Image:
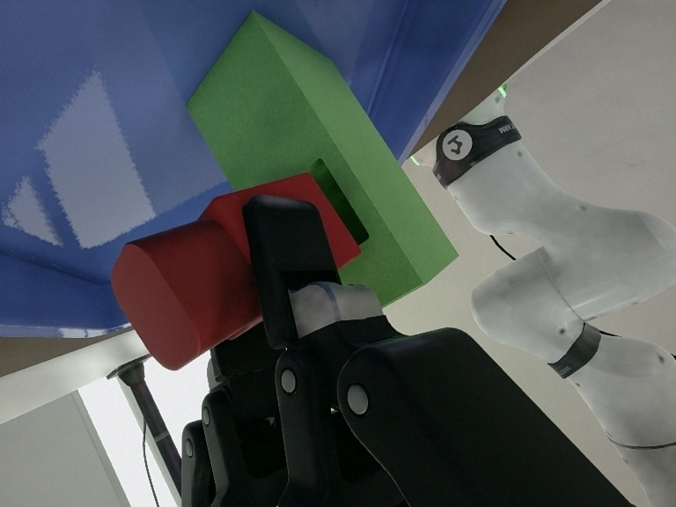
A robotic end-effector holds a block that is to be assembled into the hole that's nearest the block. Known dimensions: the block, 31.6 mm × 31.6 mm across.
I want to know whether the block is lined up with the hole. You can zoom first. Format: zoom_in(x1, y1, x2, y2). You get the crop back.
zoom_in(90, 50, 470, 430)
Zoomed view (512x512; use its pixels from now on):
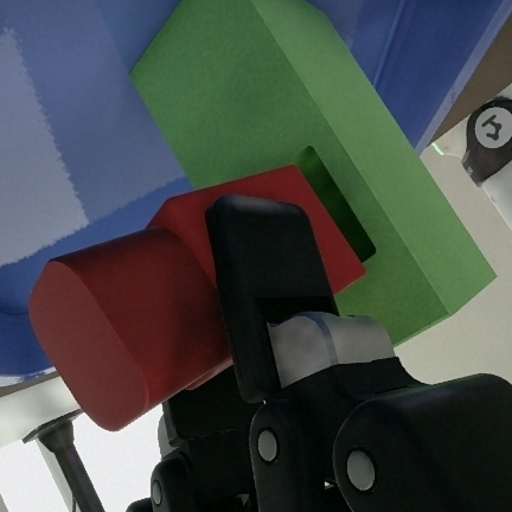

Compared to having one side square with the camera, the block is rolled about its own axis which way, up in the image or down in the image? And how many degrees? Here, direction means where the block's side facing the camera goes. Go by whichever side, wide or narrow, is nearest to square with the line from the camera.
Up, 10 degrees

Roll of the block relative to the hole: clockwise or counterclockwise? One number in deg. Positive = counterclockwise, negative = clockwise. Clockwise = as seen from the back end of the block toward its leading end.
-1

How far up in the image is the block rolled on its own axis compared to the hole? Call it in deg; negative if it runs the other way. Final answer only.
-1

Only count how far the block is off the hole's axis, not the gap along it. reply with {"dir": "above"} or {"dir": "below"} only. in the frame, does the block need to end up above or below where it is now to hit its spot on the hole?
{"dir": "above"}

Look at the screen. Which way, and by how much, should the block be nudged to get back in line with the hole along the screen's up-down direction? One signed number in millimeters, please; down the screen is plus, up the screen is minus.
-3.8 mm

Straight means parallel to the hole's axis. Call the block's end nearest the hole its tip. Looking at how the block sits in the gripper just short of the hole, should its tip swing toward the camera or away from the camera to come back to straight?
Its tip should swing 8° away from the camera.

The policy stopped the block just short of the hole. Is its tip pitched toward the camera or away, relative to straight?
Its tip is pitched toward the camera.

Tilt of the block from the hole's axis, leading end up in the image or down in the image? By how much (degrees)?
Up, 10 degrees

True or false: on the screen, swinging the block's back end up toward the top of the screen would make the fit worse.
False

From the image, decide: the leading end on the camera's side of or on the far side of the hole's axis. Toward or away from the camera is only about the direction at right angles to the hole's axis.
Camera's side
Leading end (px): (293, 248)
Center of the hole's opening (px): (299, 232)
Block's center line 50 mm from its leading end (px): (120, 333)
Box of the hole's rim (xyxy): [232, 143, 378, 314]
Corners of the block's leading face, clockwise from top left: (294, 161), (368, 272), (292, 322), (230, 228)
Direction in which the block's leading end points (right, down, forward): [0.55, -0.34, 0.76]
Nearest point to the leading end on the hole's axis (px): (287, 234)
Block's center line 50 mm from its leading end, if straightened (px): (127, 280)
